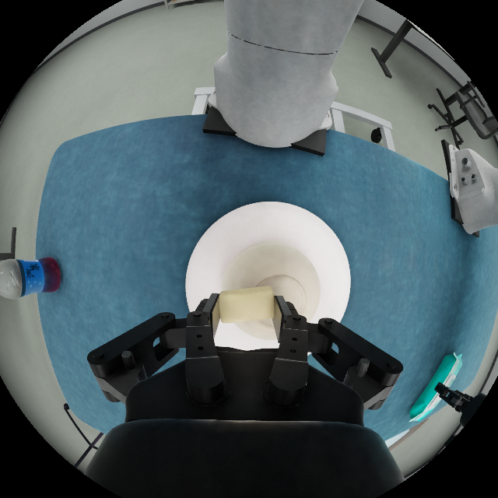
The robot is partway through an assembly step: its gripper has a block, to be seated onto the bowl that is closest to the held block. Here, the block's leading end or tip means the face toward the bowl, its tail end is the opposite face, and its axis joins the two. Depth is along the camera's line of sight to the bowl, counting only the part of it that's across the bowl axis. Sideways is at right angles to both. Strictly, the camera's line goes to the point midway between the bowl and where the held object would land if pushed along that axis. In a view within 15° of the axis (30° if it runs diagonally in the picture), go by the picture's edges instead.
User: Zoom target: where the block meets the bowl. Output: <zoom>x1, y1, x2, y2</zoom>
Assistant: <zoom>170, 190, 350, 370</zoom>
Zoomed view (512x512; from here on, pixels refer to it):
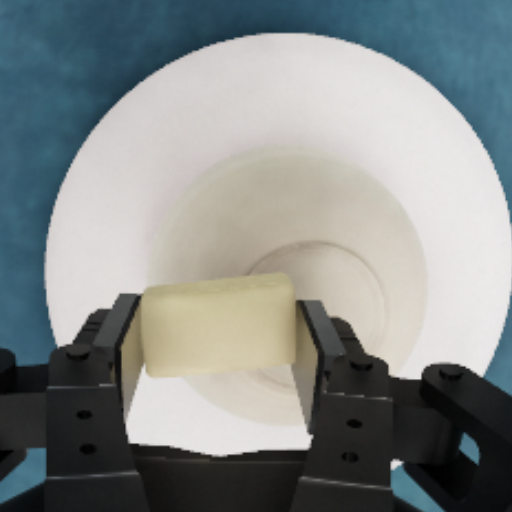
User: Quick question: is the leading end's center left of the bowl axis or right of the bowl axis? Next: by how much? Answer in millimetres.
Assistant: left, 25.9 mm
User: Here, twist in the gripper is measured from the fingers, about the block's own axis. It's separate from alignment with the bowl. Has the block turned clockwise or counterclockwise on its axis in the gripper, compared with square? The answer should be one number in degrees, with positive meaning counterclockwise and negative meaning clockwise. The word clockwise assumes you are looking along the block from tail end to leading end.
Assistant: +9
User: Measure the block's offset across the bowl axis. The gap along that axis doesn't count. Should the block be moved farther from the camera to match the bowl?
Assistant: Yes
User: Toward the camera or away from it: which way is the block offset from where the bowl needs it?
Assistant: Toward
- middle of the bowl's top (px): (310, 319)
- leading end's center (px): (218, 316)
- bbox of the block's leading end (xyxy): [141, 270, 293, 359]
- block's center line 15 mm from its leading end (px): (218, 335)
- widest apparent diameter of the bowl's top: 157 px
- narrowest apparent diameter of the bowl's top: 146 px
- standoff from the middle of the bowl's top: 8.6 mm
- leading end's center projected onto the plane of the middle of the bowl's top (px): (218, 309)
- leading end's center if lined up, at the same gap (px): (314, 327)
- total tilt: 4 deg
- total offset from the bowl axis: 29.2 mm
